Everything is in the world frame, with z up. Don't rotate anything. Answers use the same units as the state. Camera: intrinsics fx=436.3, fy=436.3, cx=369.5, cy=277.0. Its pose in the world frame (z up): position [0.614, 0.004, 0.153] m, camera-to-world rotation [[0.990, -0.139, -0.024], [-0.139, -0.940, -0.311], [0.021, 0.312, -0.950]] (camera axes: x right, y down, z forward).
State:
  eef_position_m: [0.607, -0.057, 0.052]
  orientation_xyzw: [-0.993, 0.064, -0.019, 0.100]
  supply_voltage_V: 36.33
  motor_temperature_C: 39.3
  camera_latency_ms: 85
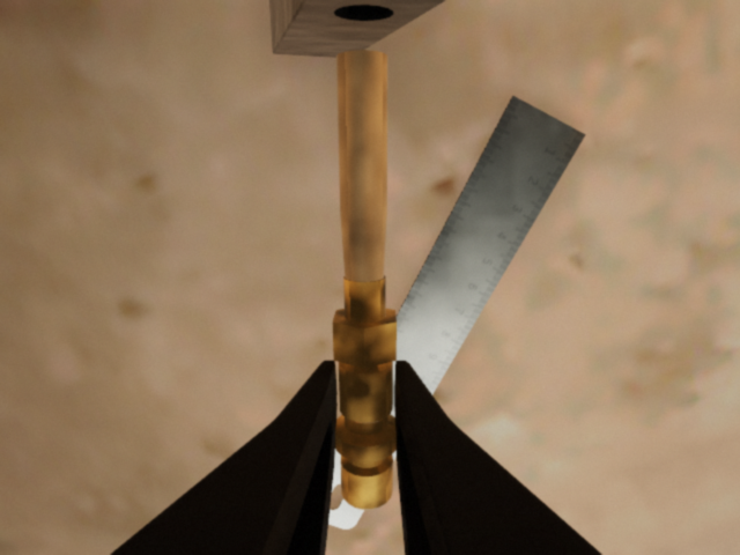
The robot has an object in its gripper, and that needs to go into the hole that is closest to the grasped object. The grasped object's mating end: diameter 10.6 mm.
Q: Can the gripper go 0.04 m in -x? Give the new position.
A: [0.567, -0.057, 0.052]
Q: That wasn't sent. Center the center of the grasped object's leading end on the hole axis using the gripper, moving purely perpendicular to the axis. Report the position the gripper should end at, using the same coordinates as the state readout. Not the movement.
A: [0.607, -0.057, 0.055]
